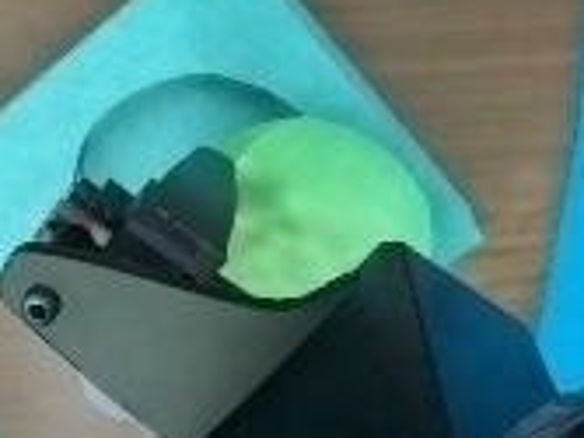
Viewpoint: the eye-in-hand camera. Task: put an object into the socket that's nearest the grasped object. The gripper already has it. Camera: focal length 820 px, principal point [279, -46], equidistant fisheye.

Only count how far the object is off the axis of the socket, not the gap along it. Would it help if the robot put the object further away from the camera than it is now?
No

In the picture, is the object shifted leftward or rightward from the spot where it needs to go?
It's shifted rightward.

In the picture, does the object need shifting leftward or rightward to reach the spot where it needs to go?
It needs shifting leftward.
